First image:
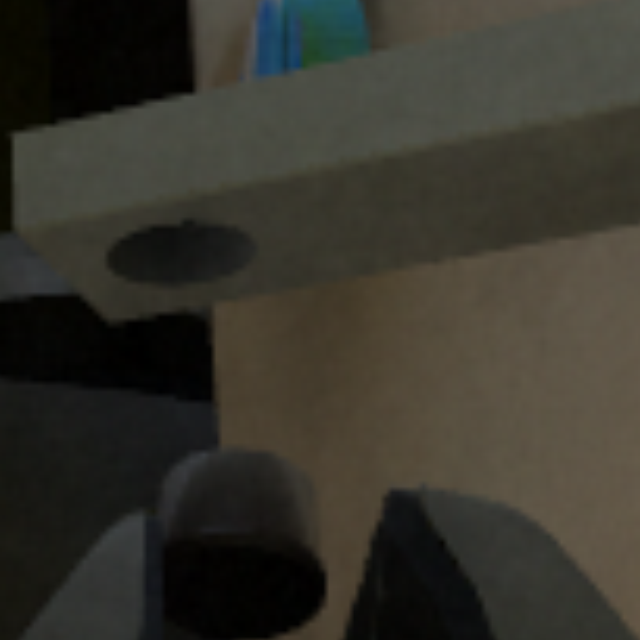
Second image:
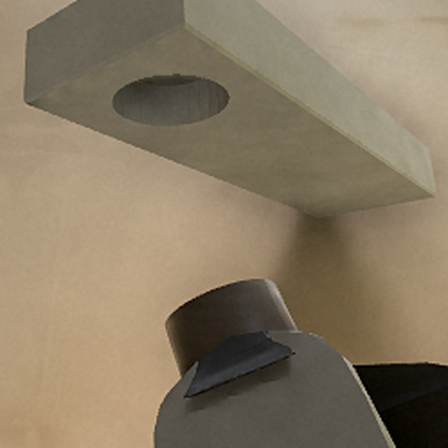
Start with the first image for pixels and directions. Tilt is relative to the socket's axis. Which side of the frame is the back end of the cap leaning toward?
Left
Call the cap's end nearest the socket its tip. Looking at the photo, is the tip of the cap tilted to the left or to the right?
To the right.
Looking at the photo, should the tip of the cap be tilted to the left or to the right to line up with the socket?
To the left.
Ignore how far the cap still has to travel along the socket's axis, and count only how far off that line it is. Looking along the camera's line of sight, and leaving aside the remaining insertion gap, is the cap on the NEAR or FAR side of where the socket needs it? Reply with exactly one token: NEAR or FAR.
NEAR
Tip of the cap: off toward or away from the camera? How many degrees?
Away, 22°
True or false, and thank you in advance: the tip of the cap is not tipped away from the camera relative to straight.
False
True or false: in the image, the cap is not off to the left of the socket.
True
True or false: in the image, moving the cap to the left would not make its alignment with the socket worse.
True
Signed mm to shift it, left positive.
3.7 mm
